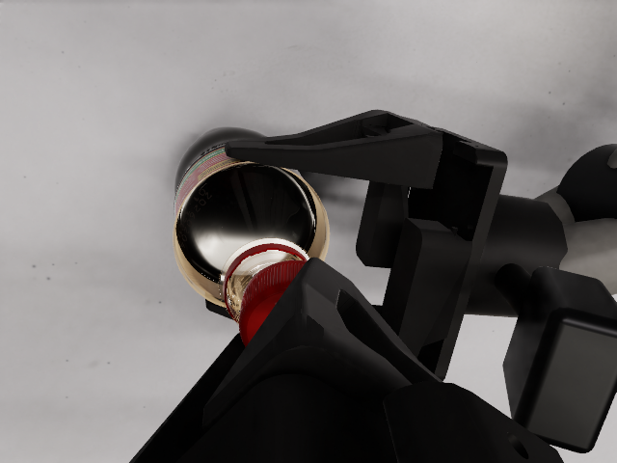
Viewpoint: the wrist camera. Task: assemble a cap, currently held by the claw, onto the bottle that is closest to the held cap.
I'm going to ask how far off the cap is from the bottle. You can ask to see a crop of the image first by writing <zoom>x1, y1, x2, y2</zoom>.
<zoom>210, 180, 410, 380</zoom>
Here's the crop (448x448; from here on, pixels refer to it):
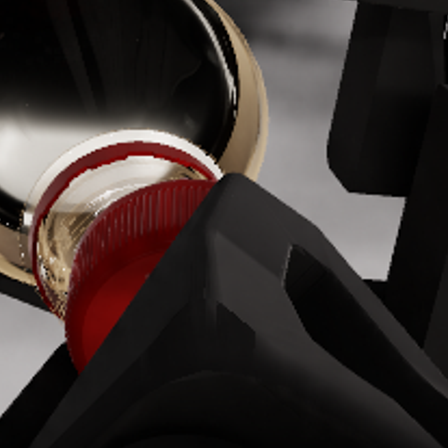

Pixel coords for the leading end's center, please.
[190, 279]

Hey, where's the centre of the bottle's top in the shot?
[149, 287]

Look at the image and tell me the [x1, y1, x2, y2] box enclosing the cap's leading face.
[71, 176, 308, 375]

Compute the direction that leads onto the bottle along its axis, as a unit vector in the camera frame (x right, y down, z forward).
[-0.21, -0.35, 0.91]

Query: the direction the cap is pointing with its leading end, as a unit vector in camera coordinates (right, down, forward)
[-0.02, -0.44, 0.90]

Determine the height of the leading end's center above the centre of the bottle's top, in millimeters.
9.7

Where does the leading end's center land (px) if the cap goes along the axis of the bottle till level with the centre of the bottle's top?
[176, 245]

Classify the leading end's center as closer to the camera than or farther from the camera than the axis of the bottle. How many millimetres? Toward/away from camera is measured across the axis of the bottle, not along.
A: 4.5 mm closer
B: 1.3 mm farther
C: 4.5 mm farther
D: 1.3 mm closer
A

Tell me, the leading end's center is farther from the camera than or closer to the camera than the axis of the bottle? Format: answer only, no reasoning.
Closer

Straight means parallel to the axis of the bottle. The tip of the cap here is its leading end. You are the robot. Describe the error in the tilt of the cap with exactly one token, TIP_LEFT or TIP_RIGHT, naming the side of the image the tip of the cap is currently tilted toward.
TIP_RIGHT

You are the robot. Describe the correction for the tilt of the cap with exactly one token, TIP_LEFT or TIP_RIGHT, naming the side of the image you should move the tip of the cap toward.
TIP_LEFT

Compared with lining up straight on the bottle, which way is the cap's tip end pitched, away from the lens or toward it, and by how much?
Toward the lens, 2.1°

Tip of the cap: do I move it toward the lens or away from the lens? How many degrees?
Away from the lens, 2.1°
